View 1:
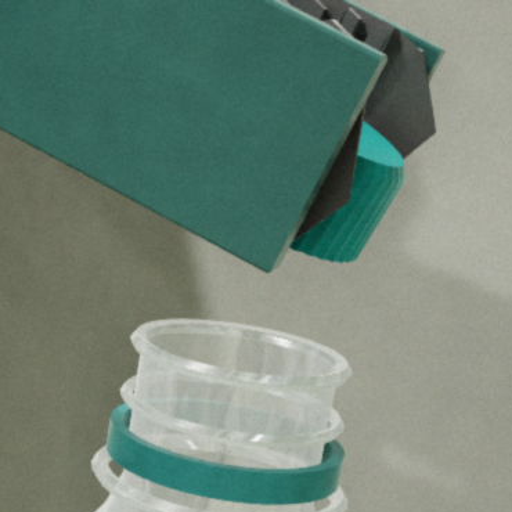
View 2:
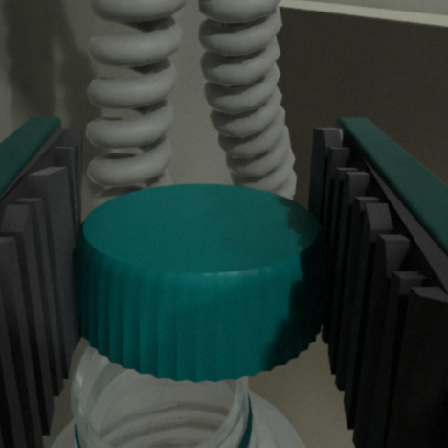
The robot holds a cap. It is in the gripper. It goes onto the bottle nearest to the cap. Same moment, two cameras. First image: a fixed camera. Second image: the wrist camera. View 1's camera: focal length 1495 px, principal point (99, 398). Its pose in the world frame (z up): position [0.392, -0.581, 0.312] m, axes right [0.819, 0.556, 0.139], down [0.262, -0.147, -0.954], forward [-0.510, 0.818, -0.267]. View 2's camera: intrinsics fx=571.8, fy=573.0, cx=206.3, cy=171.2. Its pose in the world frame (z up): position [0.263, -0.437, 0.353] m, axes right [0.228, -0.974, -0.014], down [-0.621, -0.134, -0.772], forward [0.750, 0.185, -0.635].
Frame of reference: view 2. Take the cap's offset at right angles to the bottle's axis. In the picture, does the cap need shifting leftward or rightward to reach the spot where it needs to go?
It needs shifting leftward.

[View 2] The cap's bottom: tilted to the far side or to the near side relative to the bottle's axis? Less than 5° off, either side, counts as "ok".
Near side

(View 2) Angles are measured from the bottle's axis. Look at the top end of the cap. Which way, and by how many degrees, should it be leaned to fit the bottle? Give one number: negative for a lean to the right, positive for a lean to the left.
+3°

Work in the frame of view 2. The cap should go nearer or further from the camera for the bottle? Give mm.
Further, 2.4 mm.

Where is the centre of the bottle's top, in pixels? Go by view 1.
(242, 346)

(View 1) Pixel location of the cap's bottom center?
(241, 186)

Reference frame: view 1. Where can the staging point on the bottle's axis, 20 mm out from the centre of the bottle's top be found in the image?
(269, 187)

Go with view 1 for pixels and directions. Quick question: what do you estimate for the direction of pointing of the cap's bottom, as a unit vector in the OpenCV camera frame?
[-0.48, 0.79, 0.38]

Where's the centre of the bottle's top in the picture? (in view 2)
(159, 377)

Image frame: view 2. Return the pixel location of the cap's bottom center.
(200, 304)

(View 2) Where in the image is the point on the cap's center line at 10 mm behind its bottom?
(201, 234)

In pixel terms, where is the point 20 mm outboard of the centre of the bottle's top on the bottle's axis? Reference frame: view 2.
(149, 296)

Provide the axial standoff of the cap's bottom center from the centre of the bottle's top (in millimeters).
20.4

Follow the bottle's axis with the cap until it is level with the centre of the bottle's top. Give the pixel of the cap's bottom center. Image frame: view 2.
(203, 387)

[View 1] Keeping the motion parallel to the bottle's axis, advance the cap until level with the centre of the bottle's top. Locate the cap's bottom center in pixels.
(213, 353)
